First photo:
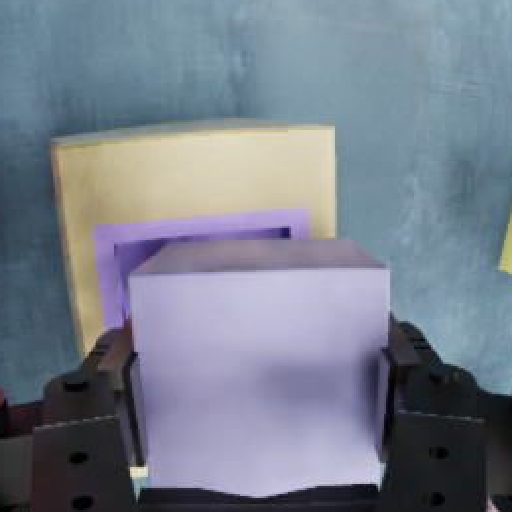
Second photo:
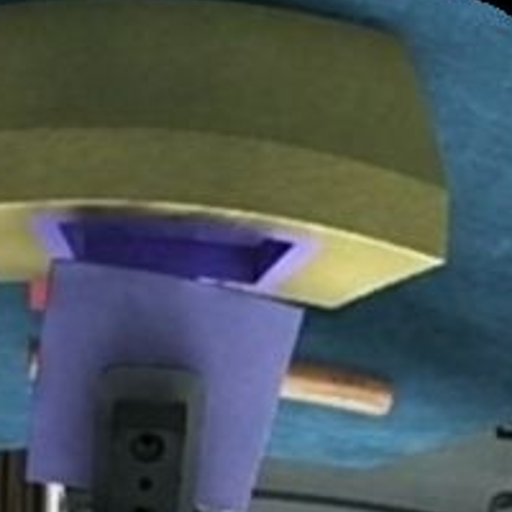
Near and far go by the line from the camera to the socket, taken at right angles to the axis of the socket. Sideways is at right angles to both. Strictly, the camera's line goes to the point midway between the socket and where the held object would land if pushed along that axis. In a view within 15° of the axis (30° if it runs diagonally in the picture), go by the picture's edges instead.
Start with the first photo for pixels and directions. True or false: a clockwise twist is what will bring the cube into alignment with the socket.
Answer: False
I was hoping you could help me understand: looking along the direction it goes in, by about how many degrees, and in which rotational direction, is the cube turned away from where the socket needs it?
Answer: 1.5° clockwise
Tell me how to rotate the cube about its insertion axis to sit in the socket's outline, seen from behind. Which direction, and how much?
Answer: Counterclockwise, 1.5 degrees
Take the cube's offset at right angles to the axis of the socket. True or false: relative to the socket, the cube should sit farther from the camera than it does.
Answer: False
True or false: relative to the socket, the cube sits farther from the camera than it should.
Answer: True
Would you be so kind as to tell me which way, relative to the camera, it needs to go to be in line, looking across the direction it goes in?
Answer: Toward the camera
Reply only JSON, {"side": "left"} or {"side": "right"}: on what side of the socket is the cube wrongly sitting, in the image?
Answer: {"side": "right"}
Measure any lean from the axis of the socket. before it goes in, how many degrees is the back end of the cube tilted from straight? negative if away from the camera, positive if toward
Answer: +10.5°
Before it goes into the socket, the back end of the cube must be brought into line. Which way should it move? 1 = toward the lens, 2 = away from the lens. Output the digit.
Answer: 2
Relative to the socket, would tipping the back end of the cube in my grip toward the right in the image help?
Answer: Yes
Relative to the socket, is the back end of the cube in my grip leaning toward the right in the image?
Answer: No
